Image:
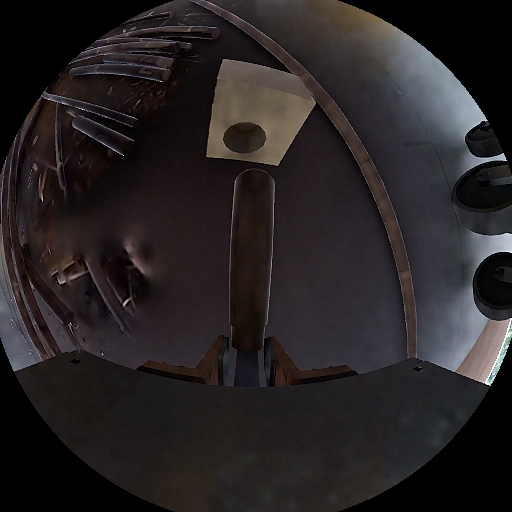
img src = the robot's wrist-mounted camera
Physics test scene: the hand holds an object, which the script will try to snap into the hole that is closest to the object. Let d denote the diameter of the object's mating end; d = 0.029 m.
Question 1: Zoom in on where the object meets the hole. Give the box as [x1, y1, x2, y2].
[110, 40, 350, 280]
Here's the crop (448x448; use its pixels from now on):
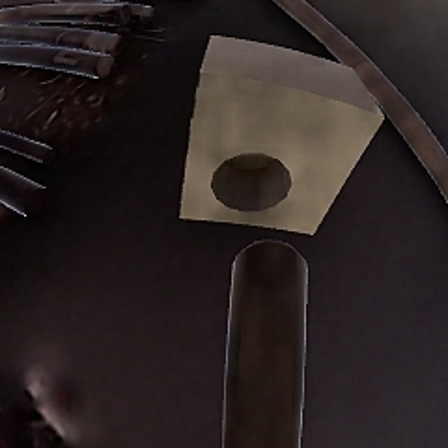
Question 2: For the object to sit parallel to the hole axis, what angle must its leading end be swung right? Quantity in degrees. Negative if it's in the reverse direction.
-6.1
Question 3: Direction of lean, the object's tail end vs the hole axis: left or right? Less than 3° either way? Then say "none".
Left
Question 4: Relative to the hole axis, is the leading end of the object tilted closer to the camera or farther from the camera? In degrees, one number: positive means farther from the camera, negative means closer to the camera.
-7.7
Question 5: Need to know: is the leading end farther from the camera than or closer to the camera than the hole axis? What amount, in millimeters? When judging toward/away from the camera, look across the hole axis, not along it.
16.0 mm farther
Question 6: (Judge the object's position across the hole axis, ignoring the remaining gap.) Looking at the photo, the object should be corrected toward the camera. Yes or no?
Yes
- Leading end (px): (270, 253)
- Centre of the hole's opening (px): (251, 184)
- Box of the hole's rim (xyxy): [211, 153, 291, 211]
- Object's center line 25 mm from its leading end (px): (267, 310)
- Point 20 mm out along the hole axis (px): (252, 217)
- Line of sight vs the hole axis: 39.1°
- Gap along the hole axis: 25.1 mm
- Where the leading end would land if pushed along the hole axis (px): (267, 210)
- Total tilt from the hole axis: 9.8°
